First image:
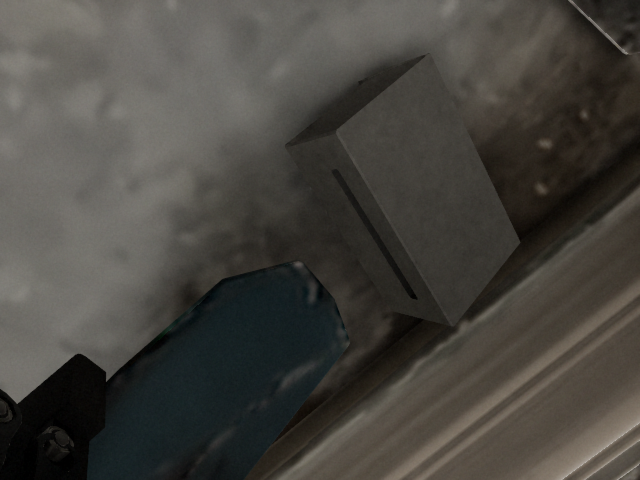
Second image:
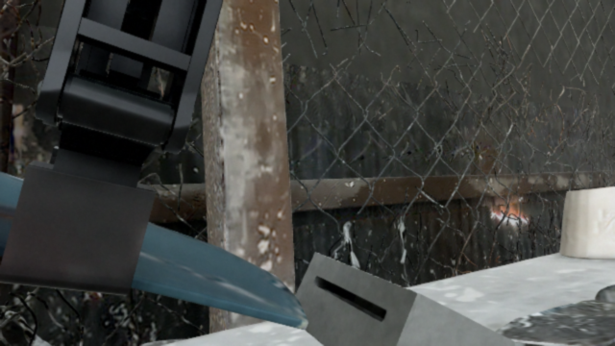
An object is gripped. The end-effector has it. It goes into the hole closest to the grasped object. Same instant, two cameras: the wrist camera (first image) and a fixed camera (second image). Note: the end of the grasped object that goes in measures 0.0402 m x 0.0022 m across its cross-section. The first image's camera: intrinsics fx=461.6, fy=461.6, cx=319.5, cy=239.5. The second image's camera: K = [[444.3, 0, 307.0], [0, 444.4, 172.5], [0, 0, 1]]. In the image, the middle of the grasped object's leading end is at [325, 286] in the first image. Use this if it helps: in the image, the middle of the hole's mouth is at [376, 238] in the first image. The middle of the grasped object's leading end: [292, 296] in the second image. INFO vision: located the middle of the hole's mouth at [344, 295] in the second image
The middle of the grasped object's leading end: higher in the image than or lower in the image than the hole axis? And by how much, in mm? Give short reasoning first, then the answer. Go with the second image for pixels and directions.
Leading end at [292, 296], hole at [344, 295]
Gap along the axis ≈ 16.2 mm
Pushed straight in, it lands at [340, 317]
Its miss has a component of 21.8 px down in the image
Scale that way ≈ 3.64 px/mm
Offset = 21.8 / 3.64 = 6.0 mm
=> 6.0 mm lower
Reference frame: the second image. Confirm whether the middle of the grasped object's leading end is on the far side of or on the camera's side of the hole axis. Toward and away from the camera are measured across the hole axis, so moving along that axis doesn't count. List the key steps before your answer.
The second image: leading end at [292, 296], hole at [344, 295]
The first image: leading end at [325, 286], hole at [376, 238]
Let g be the gap along the axis, d the offset away from the second image's camera, and s the offset downward in the second image
s ≈ 6.0 mm
In the second image it looks 12.5 mm out along the axis: 0.85 g + 0.53 d - 0.01 s = 12.5
In the first image it looks -0.6 mm across the axis (right is positive): -0.91 d - 0.42 s = -0.6
Solving: g = 16.1 mm, d = -2.1 mm
=> camera's side
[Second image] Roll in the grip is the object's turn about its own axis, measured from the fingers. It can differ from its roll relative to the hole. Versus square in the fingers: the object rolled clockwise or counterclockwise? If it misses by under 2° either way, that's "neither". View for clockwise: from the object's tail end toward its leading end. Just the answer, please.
clockwise
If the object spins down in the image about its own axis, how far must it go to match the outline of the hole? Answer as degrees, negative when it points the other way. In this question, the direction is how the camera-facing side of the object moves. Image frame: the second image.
-10
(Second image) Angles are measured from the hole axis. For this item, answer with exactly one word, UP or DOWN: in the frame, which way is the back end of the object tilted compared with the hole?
DOWN
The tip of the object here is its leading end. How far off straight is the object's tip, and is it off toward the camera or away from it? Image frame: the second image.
2°, away from the camera
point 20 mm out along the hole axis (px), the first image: [322, 293]
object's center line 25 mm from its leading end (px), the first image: [250, 362]
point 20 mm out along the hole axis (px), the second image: [286, 268]
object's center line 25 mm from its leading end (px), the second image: [206, 267]
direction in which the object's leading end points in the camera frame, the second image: [0.82, 0.39, 0.41]
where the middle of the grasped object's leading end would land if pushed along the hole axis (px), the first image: [367, 244]
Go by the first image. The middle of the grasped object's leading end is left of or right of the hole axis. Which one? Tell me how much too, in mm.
0.6 mm left
